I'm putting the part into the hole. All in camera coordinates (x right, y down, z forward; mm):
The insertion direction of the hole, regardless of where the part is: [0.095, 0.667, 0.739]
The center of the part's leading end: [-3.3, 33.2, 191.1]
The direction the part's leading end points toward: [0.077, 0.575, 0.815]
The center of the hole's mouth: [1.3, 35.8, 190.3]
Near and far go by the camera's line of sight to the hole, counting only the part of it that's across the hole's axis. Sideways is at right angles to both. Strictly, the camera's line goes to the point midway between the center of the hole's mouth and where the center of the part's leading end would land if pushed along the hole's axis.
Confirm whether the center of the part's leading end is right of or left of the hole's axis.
left
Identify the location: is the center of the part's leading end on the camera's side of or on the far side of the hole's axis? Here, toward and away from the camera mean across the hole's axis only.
far side
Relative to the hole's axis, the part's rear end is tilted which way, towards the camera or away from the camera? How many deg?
towards, 7°
